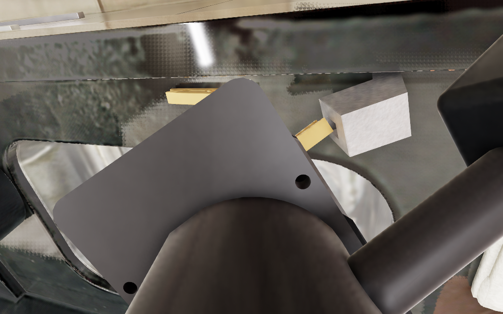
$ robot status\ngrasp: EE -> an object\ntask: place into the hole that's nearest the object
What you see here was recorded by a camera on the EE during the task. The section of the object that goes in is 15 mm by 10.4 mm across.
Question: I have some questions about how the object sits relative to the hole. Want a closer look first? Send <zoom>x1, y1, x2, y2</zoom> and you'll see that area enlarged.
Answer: <zoom>260, 70, 360, 170</zoom>
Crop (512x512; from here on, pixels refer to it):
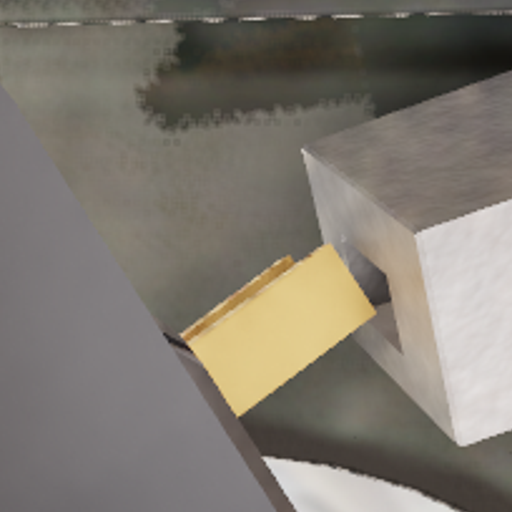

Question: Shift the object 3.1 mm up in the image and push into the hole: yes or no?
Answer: No. That move goes the wrong way. Swing the object's rear end 17° up in the image and 10° farther from the camera, pivoting on its leading end. Roll it 20° clockwise, as seen from its rear end. Shift the object 3.1 mm down in the image. Then push it straight in.

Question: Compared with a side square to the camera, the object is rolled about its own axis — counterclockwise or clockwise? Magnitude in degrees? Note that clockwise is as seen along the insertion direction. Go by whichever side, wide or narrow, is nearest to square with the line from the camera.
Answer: 10° clockwise

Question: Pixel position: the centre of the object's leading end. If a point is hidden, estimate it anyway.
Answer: (328,284)

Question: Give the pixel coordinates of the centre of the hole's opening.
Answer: (371,294)

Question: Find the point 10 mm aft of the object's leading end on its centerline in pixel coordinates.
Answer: (267,329)

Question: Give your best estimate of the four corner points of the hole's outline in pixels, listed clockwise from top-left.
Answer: (341,235), (386,274), (403,356), (358,312)

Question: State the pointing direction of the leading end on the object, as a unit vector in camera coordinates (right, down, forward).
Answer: [0.80, -0.59, 0.13]

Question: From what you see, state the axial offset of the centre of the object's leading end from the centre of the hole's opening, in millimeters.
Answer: 4.7

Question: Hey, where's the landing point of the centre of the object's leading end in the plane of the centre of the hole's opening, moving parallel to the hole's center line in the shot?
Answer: (363,271)

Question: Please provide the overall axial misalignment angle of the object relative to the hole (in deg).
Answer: 20
